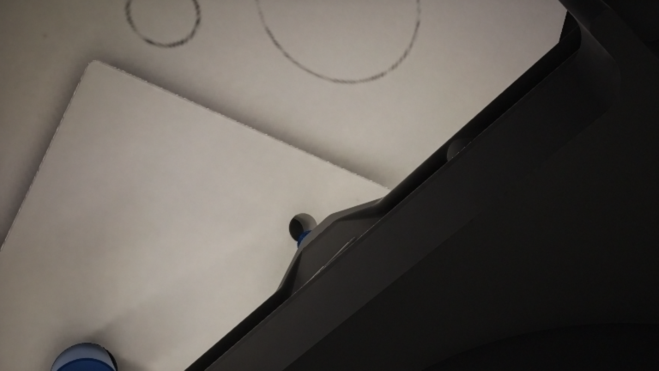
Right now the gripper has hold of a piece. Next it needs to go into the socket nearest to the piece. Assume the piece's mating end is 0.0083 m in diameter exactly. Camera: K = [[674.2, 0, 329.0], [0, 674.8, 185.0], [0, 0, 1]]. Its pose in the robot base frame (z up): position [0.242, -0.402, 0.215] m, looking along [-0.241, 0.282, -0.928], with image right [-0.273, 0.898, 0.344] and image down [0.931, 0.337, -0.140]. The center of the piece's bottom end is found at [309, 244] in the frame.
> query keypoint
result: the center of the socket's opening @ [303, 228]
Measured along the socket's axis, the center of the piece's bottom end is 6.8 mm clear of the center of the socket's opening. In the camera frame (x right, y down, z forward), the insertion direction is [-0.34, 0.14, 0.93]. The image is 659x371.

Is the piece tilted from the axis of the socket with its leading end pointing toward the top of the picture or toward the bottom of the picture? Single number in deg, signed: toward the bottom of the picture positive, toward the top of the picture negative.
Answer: -7.8
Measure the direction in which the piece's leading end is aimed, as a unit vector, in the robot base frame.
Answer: [-0.15, -0.01, -0.99]
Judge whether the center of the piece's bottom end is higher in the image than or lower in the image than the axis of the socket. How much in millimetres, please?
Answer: 5.1 mm lower
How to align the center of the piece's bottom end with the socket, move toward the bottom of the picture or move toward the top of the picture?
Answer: up
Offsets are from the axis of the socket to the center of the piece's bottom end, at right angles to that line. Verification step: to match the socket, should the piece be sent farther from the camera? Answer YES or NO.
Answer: YES
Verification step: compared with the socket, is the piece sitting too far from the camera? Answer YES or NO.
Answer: NO
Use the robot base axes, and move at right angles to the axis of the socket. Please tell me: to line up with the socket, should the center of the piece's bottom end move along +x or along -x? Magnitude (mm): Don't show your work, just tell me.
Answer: 5.1 mm -x
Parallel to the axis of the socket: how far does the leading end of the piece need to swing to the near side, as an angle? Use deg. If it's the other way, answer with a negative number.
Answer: 3.6
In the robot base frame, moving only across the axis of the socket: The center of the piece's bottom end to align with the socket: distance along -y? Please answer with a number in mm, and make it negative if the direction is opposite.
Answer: 1.3
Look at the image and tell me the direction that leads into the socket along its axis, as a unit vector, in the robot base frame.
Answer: [0.00, 0.00, -1.00]
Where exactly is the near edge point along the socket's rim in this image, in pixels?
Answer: [289, 231]
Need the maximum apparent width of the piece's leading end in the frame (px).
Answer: 28
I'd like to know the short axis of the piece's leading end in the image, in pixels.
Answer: 26
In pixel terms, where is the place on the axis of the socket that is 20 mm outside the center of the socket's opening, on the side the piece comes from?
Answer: [325, 222]
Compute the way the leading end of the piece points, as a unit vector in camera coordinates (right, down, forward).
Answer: [-0.31, -0.01, 0.95]
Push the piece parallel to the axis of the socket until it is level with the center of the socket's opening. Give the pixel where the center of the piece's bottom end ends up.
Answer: [302, 245]
